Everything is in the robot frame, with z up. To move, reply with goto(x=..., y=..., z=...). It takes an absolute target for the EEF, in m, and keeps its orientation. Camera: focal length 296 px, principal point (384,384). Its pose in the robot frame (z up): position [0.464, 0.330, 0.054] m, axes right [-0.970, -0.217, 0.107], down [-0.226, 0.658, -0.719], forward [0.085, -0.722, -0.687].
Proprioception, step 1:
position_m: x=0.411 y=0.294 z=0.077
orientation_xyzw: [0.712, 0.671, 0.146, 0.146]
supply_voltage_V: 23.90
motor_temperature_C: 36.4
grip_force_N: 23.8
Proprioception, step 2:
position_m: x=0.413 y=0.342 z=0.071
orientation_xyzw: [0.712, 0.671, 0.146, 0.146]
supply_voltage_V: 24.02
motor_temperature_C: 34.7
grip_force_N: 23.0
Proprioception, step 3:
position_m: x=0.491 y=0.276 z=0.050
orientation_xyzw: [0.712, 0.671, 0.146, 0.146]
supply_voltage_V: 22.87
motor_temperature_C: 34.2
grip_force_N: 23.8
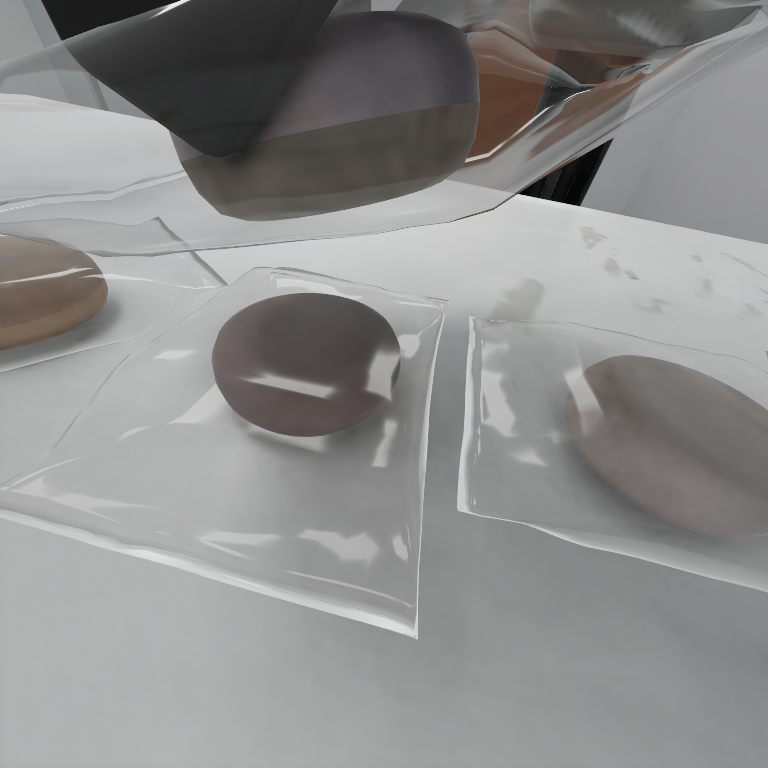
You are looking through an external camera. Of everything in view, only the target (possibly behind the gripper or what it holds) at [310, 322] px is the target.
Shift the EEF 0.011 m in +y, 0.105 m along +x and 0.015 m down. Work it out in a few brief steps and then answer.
Now at x=0.491 y=0.276 z=0.050
Move by x=0.105 y=0.011 z=-0.015
x: 0.491 + 0.105 = 0.596
y: 0.276 + 0.011 = 0.287
z: 0.050 - 0.015 = 0.035
Answer: goto(x=0.596, y=0.287, z=0.035)

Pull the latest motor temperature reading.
34.2 C

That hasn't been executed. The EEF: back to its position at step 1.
goto(x=0.411, y=0.294, z=0.077)
